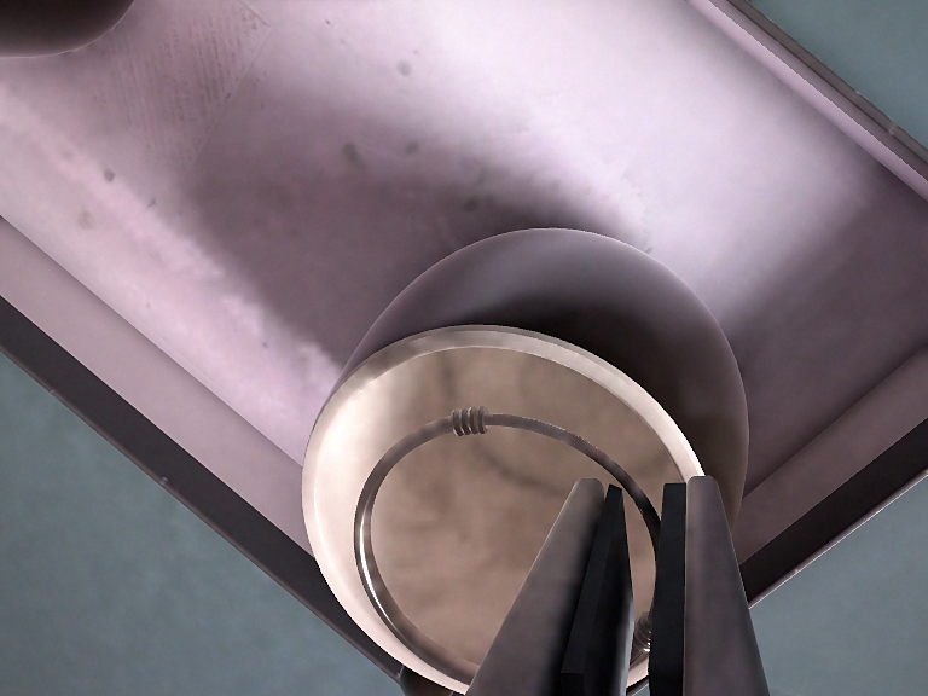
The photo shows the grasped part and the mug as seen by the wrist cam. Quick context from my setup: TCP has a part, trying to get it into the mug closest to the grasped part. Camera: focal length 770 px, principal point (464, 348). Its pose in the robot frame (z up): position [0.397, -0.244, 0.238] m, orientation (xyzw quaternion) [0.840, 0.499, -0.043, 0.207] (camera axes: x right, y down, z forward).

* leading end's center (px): (511, 550)
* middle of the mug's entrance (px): (492, 532)
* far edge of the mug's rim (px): (433, 670)
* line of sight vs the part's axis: 36°
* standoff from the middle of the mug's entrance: 10.8 mm
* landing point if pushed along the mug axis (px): (526, 514)
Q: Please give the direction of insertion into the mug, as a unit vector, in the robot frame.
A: [0.00, 0.00, -1.00]
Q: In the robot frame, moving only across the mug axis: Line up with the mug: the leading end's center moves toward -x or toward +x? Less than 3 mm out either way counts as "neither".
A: neither
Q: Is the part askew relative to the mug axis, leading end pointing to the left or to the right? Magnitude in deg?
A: 1° left
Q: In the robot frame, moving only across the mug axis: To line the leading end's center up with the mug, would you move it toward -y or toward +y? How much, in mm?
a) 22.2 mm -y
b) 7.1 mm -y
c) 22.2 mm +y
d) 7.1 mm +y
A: b
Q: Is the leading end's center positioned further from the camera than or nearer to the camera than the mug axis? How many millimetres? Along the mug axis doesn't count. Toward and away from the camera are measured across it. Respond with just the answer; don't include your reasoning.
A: 6.1 mm nearer
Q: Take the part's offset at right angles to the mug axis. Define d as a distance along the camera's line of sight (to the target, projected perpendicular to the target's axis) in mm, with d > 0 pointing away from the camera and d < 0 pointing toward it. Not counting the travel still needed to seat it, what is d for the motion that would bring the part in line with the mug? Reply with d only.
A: 6.1
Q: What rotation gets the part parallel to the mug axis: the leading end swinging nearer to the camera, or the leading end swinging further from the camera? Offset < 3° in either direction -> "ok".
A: ok
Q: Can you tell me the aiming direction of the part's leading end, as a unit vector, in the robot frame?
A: [-0.03, 0.00, -1.00]
